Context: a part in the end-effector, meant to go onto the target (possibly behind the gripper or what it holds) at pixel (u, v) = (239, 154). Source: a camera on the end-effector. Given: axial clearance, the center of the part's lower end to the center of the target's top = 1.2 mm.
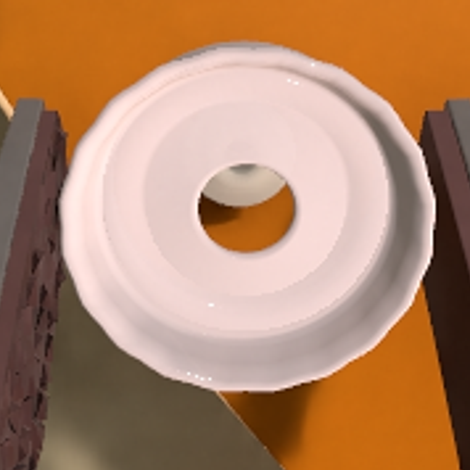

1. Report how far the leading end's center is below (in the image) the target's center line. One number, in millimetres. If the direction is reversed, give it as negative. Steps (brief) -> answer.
Leading end at (243, 177), target at (239, 154)
Gap along the axis ≈ 1.2 mm
Pushed straight on, it lands at (243, 175)
Its miss has a component of 20.6 px down in the image
Scale that way ≈ 6.39 px/mm
Offset = 20.6 / 6.39 = 3.2 mm
Answer: 3.2

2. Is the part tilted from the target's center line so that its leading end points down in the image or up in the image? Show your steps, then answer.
Leading end at (243, 177)
20 mm back along its center line: (247, 225)
If it were straight, that would be at (246, 218)
The difference has a component of 7.1 px down in the image
At about 7.38 px/mm, that's 7.1 / 7.38 = 1.0 mm
Its rear end leans asin(1.0 / 20) = 3° that way, so its leading end points up in the image
Answer: Up

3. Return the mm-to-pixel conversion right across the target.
6.7
